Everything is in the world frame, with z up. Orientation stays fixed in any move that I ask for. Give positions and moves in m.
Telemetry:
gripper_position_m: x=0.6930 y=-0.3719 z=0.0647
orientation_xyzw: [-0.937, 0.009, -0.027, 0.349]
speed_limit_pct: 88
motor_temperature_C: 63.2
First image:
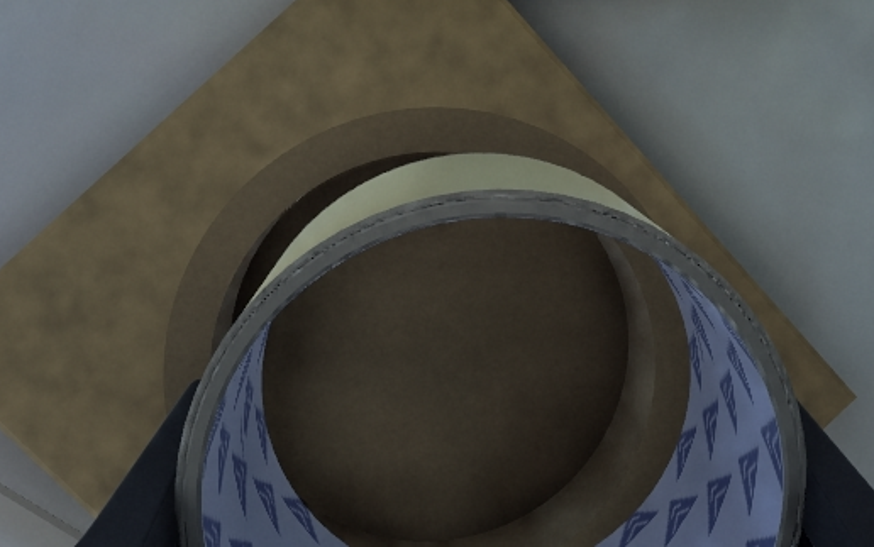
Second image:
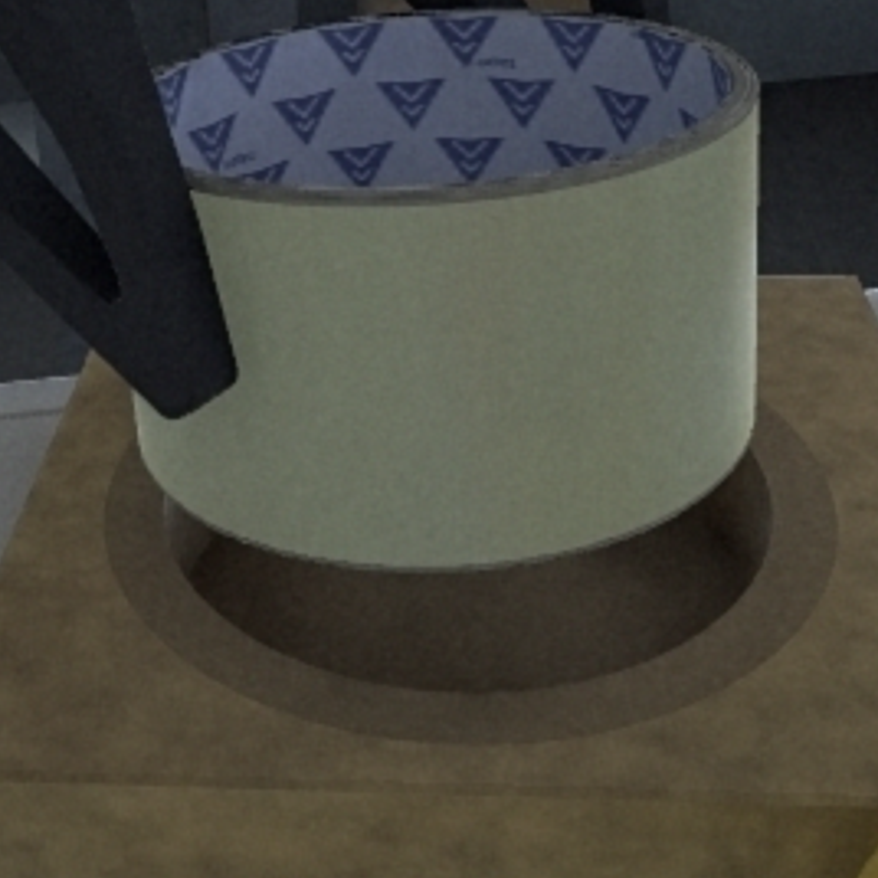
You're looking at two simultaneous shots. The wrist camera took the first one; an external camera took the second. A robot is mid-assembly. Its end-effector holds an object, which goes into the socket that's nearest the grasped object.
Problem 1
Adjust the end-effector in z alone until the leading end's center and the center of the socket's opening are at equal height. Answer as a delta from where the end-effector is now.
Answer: x=0.0000 y=0.0000 z=-0.0175
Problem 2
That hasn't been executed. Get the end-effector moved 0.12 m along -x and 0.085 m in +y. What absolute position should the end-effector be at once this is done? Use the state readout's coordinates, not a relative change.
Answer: x=0.5730 y=-0.2869 z=0.0647
